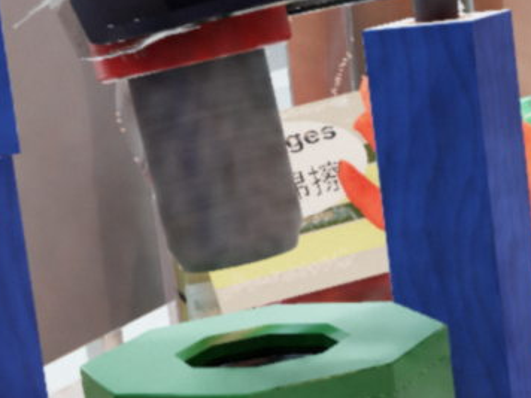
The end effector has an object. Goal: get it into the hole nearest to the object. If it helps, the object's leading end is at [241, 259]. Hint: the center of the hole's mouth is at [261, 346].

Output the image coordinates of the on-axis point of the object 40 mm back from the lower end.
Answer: [190, 40]

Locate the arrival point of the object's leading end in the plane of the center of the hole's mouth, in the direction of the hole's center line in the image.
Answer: [252, 346]

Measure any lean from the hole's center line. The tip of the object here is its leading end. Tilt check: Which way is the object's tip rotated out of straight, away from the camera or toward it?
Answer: The tip is rotated 4° toward the camera.

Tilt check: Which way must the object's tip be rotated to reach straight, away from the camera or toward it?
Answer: The tip must be rotated 4° away from the camera.

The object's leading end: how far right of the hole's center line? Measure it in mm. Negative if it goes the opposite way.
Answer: -2

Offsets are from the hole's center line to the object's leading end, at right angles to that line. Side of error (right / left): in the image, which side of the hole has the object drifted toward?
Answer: Left

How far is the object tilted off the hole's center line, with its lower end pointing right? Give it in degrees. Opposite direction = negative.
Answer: 6

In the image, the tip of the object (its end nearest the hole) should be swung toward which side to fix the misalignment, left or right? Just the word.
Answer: left
